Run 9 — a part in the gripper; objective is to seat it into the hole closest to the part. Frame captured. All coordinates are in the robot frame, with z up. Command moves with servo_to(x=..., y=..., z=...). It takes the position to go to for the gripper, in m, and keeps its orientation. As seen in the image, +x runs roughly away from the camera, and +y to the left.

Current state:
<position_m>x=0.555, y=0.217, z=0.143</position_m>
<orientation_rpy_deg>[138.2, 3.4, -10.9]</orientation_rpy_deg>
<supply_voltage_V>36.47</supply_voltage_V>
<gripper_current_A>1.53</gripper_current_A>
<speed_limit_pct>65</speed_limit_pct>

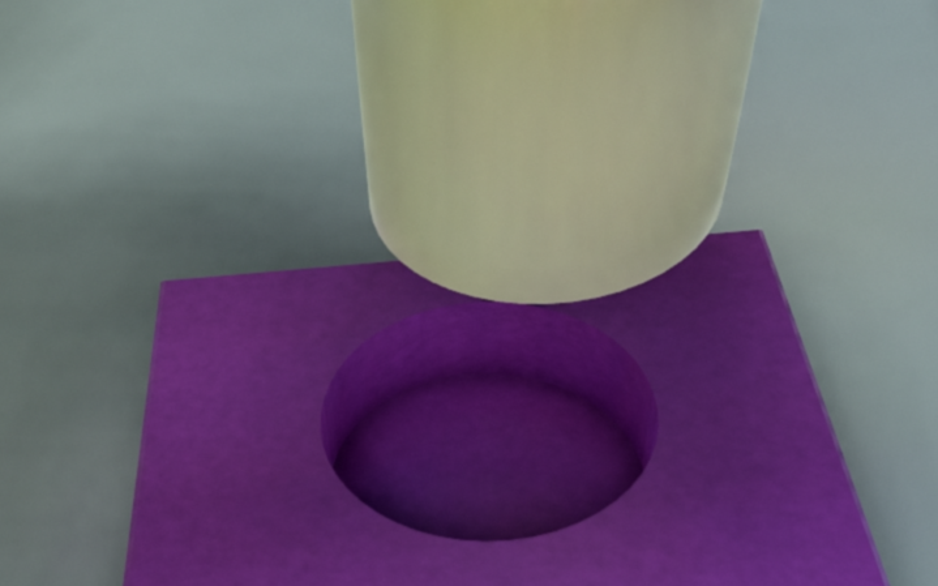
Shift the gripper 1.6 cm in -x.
servo_to(x=0.539, y=0.217, z=0.143)

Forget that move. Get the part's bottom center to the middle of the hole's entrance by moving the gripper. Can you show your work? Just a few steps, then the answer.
Now at x=0.555, y=0.217, z=0.143
Move by x=-0.002, y=0.005, z=-0.024
x: 0.555 - 0.002 = 0.553
y: 0.217 + 0.005 = 0.222
z: 0.143 - 0.024 = 0.119
Answer: servo_to(x=0.553, y=0.222, z=0.119)
